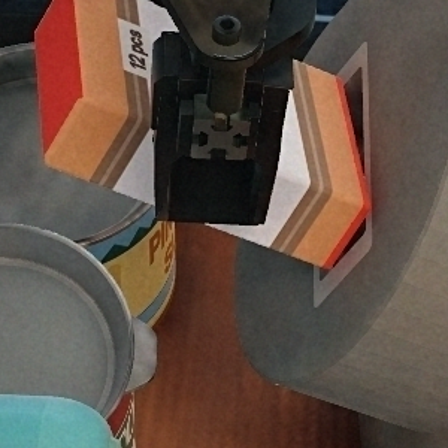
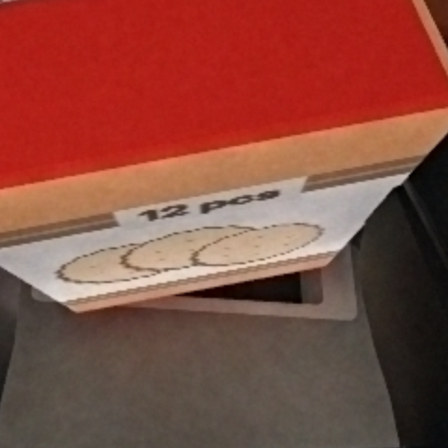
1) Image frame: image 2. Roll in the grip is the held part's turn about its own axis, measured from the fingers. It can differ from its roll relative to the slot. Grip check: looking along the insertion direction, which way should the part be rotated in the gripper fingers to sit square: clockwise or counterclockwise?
Clockwise
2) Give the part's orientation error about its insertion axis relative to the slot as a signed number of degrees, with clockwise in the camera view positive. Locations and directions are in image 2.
-14°
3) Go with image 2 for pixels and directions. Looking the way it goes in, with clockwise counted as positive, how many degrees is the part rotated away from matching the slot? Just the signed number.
-14
